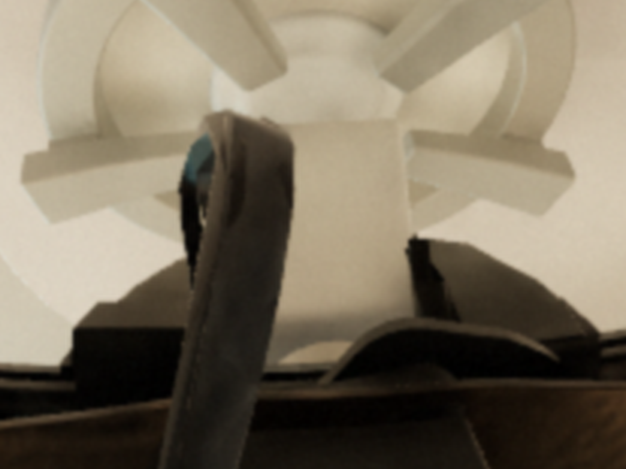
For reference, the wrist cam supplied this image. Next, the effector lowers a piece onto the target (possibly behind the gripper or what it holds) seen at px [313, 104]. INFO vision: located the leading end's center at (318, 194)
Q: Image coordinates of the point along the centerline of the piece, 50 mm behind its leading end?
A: (330, 344)

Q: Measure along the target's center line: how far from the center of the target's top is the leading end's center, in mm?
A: 23.5 mm

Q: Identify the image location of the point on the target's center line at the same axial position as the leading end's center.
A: (325, 181)

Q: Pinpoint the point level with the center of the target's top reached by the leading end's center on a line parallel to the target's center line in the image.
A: (306, 116)

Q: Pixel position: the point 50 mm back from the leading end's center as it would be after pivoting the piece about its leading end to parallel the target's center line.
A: (350, 402)

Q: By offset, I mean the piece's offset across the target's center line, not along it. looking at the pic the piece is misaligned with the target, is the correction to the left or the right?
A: to the right

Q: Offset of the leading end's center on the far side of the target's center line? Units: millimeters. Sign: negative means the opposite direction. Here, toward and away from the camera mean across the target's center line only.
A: 4.0

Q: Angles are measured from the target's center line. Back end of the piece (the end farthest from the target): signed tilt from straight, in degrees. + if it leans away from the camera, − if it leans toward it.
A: -22°

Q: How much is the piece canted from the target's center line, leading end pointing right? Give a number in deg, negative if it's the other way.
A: 2
